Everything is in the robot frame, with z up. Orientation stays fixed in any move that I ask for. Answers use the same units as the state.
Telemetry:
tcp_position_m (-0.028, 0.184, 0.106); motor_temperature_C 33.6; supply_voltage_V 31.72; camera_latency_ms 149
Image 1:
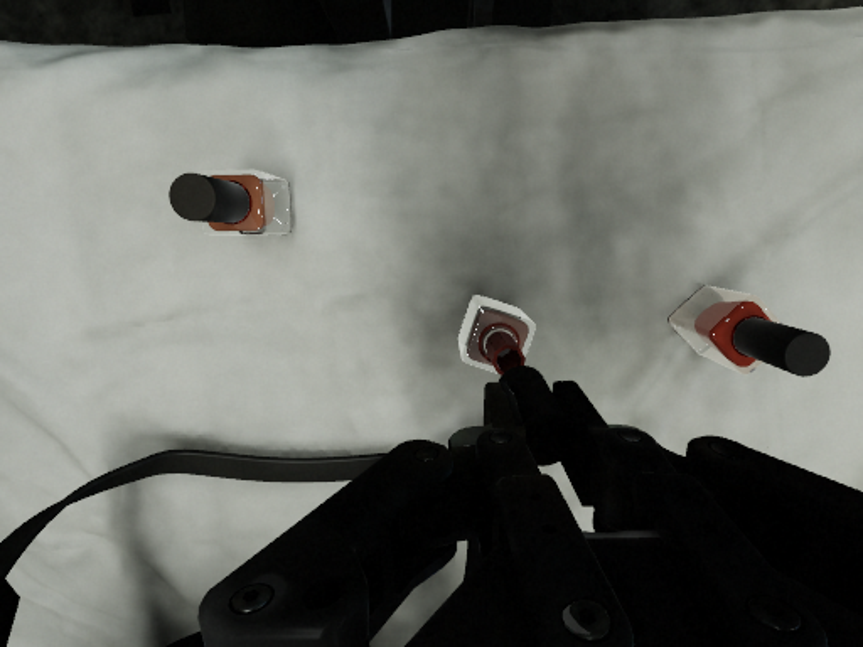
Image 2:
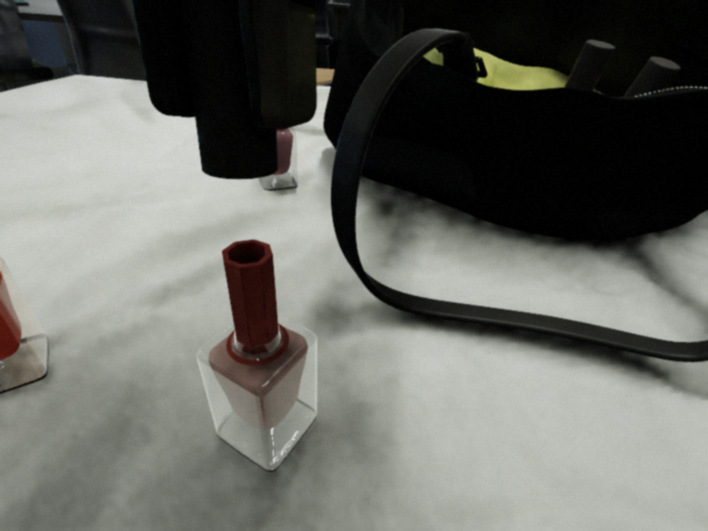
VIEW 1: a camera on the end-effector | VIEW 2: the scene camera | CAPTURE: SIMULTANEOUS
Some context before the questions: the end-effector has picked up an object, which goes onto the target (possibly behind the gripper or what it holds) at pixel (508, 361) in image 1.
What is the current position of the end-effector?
(-0.028, 0.184, 0.106)
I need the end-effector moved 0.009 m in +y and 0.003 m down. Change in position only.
(0.000, 0.009, -0.003)
